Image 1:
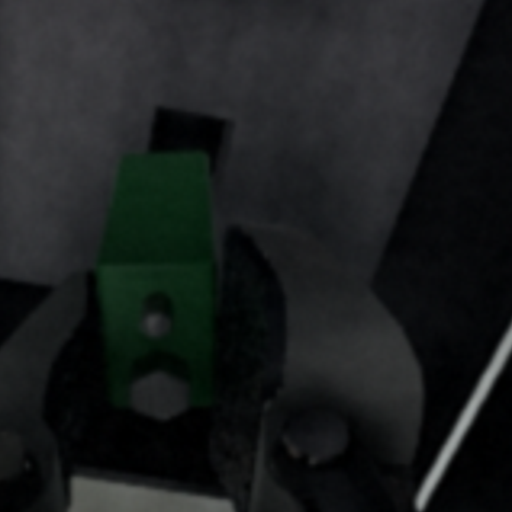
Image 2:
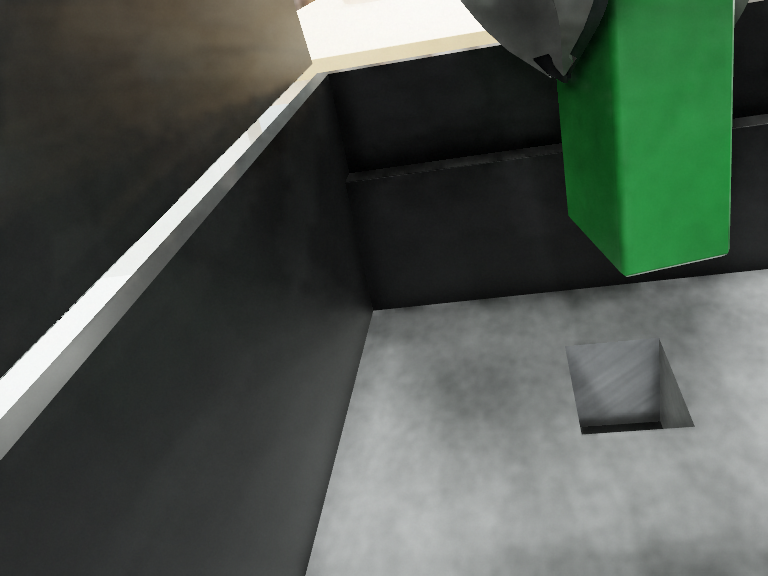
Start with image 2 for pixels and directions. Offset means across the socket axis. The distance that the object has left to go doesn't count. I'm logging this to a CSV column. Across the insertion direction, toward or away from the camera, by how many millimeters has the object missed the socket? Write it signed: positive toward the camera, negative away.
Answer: 1
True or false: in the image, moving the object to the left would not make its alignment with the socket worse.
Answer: True
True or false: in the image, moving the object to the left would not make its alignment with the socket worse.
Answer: True
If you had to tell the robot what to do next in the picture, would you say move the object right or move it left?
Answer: I'd say move it left.
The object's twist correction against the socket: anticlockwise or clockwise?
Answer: The twist correction is clockwise.
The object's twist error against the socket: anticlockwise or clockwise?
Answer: The twist error is anticlockwise.
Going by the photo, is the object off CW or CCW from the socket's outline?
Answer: It's off 12° CCW.
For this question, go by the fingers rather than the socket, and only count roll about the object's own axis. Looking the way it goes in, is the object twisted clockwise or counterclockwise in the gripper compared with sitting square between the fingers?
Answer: It's twisted counterclockwise in the gripper.
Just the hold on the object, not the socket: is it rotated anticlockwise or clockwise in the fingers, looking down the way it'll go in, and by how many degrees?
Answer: Anticlockwise, 2°
